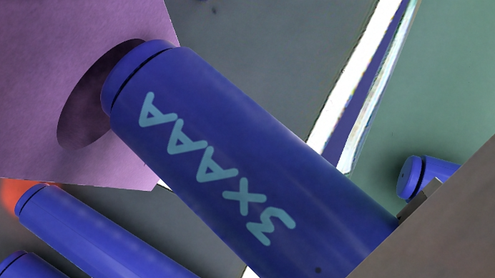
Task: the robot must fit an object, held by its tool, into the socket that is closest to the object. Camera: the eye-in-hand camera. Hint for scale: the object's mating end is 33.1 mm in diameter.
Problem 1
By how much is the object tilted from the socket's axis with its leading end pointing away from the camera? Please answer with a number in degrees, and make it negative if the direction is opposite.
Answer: 4.3

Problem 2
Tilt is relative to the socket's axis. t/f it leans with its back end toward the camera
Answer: true

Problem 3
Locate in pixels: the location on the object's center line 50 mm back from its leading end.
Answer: (263, 190)

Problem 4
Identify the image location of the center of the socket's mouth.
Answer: (108, 96)

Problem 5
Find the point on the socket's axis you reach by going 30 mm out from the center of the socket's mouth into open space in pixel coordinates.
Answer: (194, 156)

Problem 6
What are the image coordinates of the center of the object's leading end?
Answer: (134, 73)

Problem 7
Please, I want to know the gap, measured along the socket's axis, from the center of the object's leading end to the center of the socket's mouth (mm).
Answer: 2.1 mm

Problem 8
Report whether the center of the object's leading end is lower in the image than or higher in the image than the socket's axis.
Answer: Higher

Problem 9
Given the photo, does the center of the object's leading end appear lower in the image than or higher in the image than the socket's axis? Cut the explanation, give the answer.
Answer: Higher

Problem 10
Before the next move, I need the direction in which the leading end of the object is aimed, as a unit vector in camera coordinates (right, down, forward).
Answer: [-0.74, -0.66, 0.08]

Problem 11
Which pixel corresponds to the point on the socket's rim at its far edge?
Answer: (129, 107)

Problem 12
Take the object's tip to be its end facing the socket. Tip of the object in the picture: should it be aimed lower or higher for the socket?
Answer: lower

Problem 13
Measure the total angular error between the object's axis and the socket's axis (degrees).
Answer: 8.3 degrees
